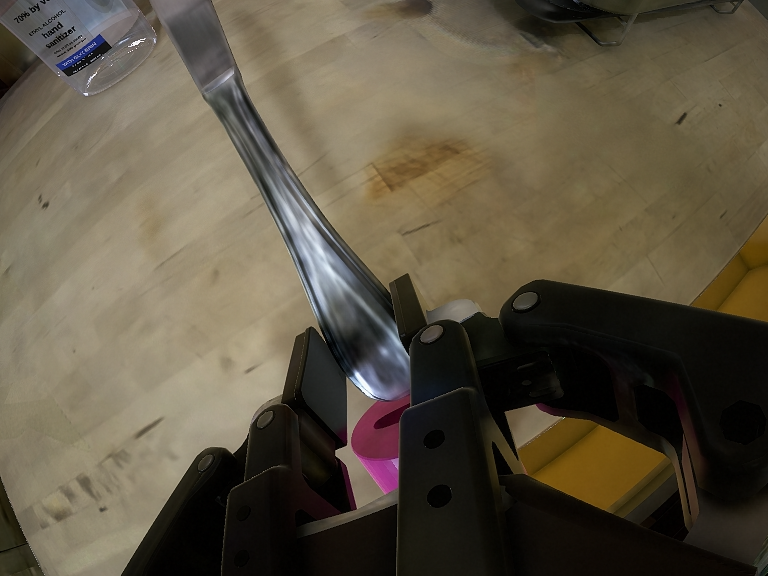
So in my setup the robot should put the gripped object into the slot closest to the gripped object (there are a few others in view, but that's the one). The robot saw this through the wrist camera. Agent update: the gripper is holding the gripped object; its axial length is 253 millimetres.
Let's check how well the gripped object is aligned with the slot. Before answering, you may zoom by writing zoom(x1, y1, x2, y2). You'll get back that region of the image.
zoom(140, 100, 560, 520)
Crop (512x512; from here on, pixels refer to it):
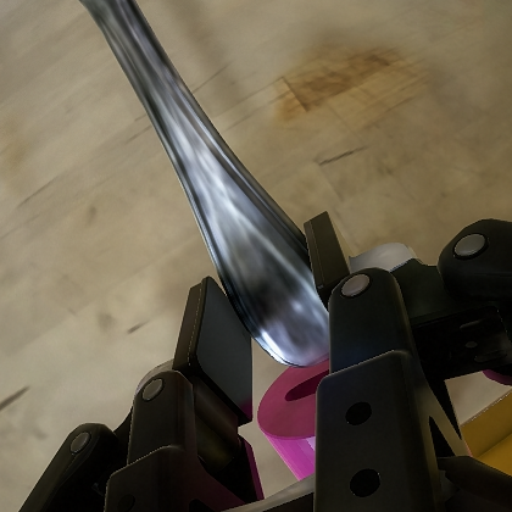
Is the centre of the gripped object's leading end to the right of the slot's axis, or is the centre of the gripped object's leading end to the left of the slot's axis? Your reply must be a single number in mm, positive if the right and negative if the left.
+0.6
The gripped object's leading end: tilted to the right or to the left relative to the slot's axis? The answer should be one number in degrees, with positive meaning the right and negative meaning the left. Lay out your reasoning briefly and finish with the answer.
Leading end at [325, 361]
50 mm back along its center line: [229, 204]
If it were straight, that would be at [232, 202]
The difference has a component of 3.6 px to the left
At about 3.93 px/mm, that's 3.6 / 3.93 = 0.9 mm
Its tail end leans asin(0.9 / 50) = 1° that way, so its leading end points to the right
=> +1
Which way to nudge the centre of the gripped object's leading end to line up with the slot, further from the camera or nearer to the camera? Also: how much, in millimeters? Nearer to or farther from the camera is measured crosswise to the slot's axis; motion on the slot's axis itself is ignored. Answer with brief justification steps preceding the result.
Leading end at [325, 361], slot at [332, 376]
Gap along the axis ≈ 8.2 mm
Pushed straight in, it lands at [339, 383]
Its miss has a component of 9.4 px nearer to the camera
Scale that way ≈ 1.55 px/mm
Offset = 9.4 / 1.55 = 6.1 mm
=> 6.1 mm further
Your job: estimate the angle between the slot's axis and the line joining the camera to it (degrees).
64
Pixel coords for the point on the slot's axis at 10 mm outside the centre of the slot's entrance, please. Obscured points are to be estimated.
[316, 349]
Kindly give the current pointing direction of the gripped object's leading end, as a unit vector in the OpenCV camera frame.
[0.50, 0.85, 0.15]
